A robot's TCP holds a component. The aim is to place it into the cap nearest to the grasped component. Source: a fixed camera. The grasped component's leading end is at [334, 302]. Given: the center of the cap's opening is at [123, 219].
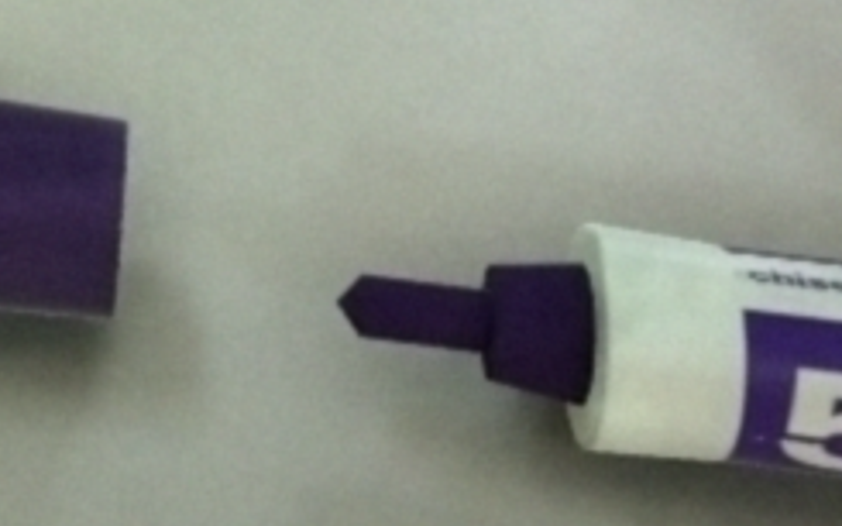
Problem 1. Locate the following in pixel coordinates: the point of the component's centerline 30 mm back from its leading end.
[728, 352]
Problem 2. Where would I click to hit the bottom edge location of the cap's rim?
[118, 288]
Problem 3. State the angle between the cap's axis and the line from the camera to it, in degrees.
90°
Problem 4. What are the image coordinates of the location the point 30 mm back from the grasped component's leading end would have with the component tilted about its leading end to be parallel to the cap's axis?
[730, 356]
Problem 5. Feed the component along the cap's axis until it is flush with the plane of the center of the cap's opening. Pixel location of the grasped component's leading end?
[119, 272]
